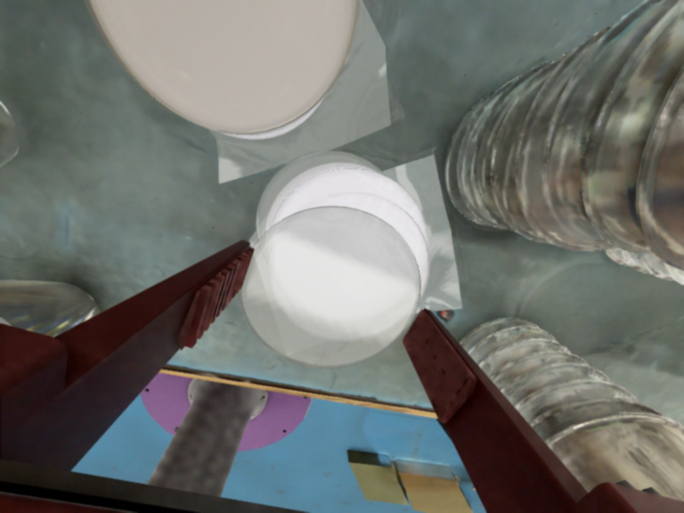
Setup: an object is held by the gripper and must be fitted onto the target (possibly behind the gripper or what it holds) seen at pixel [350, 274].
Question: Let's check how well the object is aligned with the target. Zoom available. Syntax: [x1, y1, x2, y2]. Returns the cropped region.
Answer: [170, 120, 500, 450]
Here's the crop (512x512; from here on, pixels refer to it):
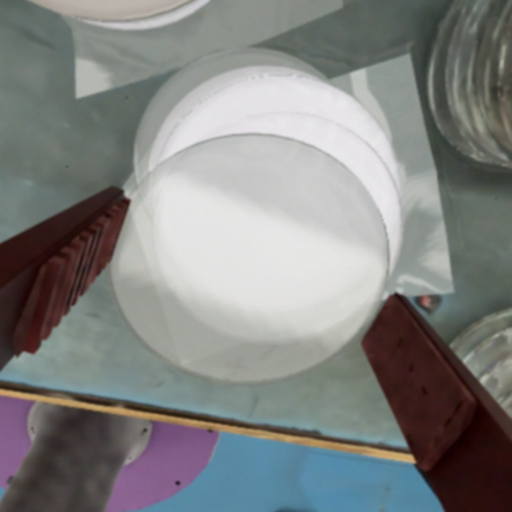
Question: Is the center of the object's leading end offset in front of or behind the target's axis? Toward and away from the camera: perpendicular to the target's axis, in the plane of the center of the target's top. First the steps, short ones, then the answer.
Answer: Leading end at (251, 271), target at (280, 240)
Gap along the axis ≈ 9.9 mm
Pushed straight on, it lands at (250, 258)
Its miss has a component of 12.9 px away from the viewer
Scale that way ≈ 2.7 px/mm
Offset = 12.9 / 2.7 = 4.8 mm
So: behind
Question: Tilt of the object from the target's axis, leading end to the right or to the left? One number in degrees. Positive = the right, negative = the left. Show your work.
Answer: Leading end at (251, 271)
10 mm back along its center line: (252, 287)
If it were straight, that would be at (252, 287)
The difference has a component of 0.5 px to the left
At about 3.48 px/mm, that's 0.5 / 3.48 = 0.1 mm
Its rear end leans asin(0.1 / 10) = 1° that way, so its leading end points to the right
So: +1
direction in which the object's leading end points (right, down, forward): [-0.06, -0.31, 0.95]
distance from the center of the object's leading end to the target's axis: 12.1 mm
